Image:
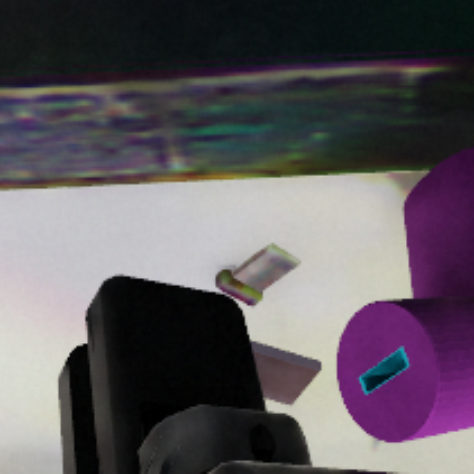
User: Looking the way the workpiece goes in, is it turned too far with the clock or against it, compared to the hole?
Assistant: Against it
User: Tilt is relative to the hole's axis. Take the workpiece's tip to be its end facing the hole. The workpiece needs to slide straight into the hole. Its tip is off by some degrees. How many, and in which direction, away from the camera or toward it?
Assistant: 13 degrees, toward the camera.
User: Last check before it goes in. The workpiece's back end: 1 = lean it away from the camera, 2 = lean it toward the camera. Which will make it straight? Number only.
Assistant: 2
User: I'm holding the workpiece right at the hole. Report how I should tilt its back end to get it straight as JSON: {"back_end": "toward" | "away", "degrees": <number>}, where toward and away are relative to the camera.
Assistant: {"back_end": "toward", "degrees": 13}
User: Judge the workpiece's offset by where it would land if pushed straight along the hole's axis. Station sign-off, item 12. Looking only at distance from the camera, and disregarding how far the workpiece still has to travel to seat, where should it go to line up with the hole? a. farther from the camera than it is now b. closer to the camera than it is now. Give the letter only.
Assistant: a
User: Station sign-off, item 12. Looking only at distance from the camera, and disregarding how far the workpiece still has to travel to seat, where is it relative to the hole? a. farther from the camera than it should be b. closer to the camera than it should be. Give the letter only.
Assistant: b
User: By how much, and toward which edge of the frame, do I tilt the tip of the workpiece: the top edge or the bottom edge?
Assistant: 21° toward the top edge
